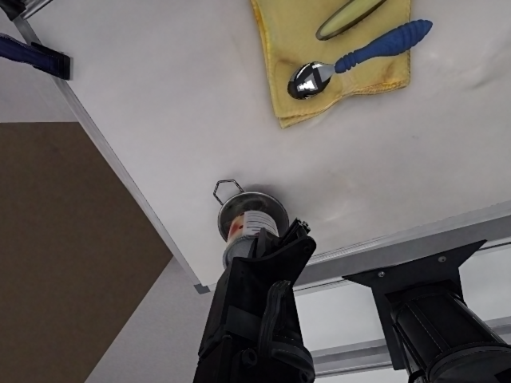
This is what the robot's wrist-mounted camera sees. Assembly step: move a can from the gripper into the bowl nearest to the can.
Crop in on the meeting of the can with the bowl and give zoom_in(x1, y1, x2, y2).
zoom_in(210, 160, 330, 280)
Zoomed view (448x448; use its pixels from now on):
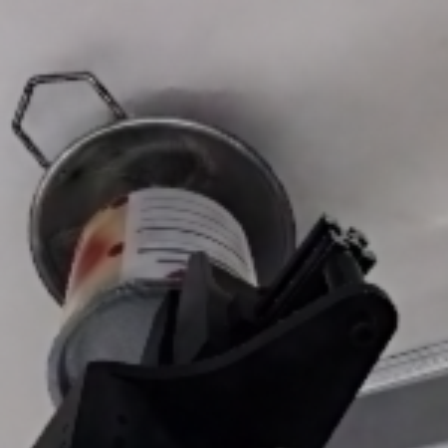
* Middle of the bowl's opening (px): [161, 242]
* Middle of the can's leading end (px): [162, 264]
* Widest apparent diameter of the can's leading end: 175 px
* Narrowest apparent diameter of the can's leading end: 148 px
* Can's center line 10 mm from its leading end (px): [162, 281]
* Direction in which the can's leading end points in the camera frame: [-0.01, -0.38, 0.93]
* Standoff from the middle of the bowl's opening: 6 mm
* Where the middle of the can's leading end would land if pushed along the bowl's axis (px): [164, 255]

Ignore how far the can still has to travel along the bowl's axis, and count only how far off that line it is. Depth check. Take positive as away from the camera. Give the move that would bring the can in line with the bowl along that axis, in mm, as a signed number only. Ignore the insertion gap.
-5

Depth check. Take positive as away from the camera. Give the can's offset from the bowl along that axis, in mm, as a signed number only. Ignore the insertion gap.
+5

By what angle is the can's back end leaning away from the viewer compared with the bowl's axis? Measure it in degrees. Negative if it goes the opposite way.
1

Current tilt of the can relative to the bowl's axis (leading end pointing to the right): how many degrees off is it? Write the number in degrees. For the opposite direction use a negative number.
-4
